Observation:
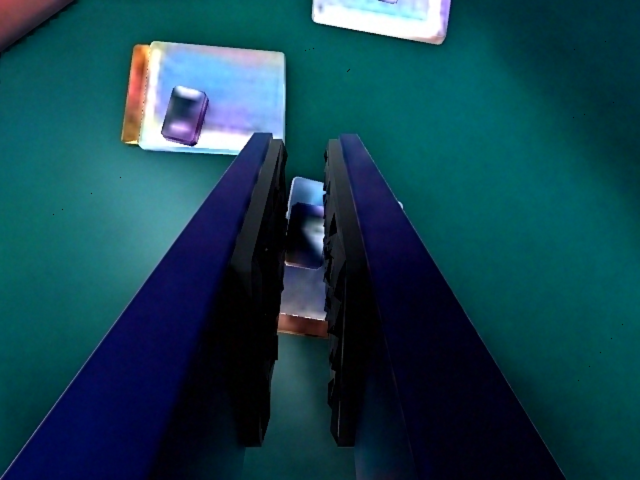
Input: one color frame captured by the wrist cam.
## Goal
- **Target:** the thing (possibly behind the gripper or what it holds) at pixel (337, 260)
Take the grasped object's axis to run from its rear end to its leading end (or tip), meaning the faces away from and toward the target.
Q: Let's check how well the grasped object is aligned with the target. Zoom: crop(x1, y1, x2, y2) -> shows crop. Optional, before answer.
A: crop(100, 100, 420, 420)
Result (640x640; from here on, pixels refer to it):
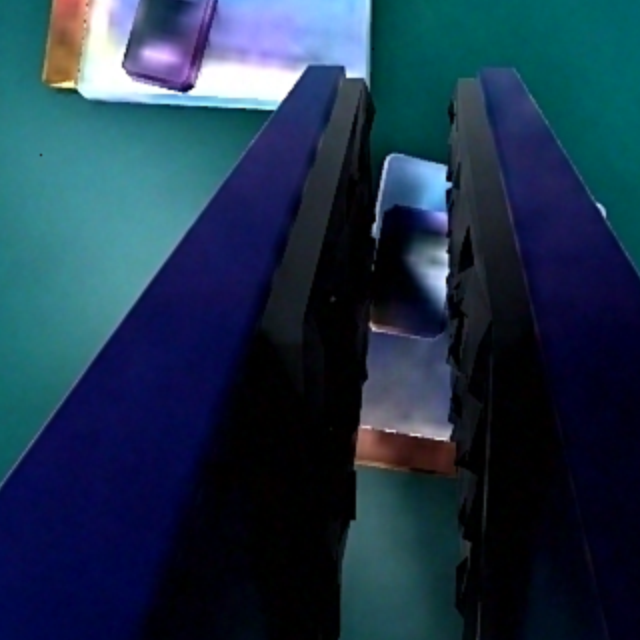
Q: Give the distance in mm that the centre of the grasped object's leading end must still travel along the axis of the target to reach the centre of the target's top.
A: Unclear from nearly end-on: roughly 3 to 16 mm. A side view would help.
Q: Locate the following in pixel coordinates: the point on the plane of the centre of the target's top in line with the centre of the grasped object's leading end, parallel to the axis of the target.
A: (409, 286)
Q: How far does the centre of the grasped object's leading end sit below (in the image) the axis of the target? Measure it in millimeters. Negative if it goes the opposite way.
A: -4
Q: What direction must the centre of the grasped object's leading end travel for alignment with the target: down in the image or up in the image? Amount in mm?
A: Down, 4 mm
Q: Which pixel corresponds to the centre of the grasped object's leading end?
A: (414, 274)
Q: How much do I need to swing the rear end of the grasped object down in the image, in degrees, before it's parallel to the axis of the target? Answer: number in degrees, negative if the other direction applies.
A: 2
